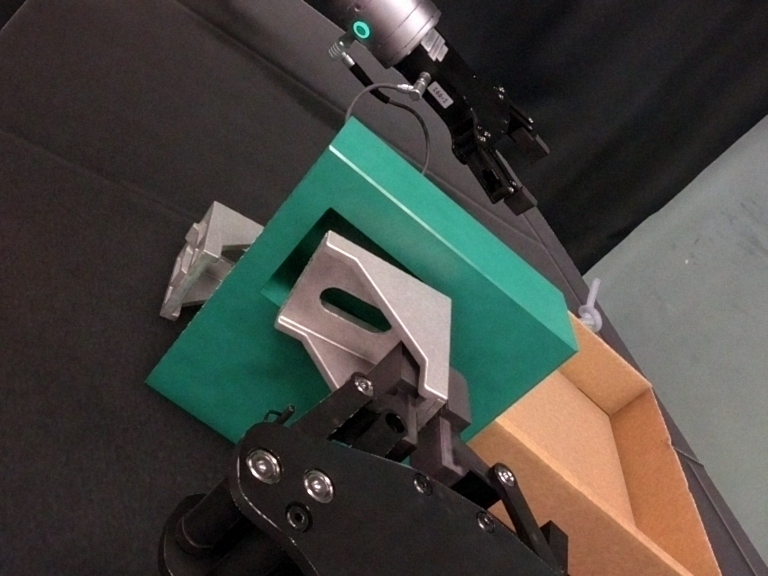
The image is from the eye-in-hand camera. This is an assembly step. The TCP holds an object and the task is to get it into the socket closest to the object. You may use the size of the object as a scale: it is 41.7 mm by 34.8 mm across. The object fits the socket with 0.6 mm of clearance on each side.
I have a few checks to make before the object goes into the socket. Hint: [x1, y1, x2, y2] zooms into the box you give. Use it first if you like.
[120, 0, 540, 420]
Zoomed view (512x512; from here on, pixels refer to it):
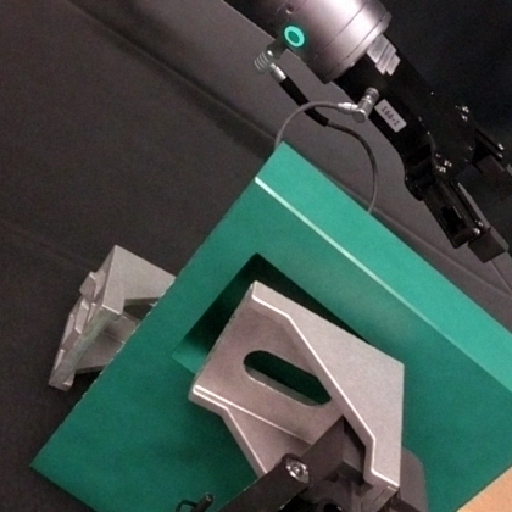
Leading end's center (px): (299, 367)
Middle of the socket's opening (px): (281, 359)
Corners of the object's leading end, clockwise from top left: (239, 321), (372, 391), (355, 411), (225, 344)
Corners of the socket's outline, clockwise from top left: (255, 250), (397, 364), (304, 455), (169, 355)
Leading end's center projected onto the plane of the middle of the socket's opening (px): (301, 361)

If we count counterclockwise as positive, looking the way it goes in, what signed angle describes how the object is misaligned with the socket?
8°

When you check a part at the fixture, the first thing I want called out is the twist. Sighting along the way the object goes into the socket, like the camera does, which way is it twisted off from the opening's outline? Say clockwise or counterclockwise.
counterclockwise

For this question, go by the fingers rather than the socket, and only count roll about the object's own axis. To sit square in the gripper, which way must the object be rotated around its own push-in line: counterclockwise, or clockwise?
It must be rotated clockwise, by 8 degrees.

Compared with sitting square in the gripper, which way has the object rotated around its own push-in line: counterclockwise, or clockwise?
It has rotated counterclockwise, by 8 degrees.

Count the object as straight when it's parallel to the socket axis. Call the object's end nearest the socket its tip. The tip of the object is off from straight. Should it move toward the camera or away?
away

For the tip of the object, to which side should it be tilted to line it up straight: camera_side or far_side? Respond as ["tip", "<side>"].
["tip", "far_side"]

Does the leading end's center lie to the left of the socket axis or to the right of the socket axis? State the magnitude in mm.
Right, 4.7 mm

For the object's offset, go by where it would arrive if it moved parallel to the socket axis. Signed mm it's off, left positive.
-4.7 mm
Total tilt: 9°
